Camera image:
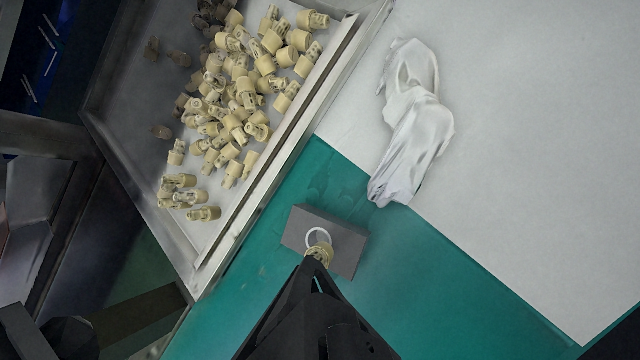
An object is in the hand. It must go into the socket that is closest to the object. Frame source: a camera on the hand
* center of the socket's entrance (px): [318, 241]
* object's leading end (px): [323, 251]
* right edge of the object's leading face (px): [333, 252]
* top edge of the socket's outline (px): [318, 229]
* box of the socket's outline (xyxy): [307, 229, 329, 252]
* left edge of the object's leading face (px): [313, 250]
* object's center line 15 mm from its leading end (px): [318, 257]
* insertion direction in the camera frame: [0.36, 0.04, 0.93]
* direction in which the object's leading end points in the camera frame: [0.31, 0.00, 0.95]
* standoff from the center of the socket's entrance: 12.5 mm
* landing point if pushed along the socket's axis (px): [327, 248]
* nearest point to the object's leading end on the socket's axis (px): [313, 244]
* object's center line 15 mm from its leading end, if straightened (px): [317, 256]
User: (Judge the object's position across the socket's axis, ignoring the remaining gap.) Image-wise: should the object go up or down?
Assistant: Up
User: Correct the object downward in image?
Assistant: No
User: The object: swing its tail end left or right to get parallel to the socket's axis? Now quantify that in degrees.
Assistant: left, 3 degrees
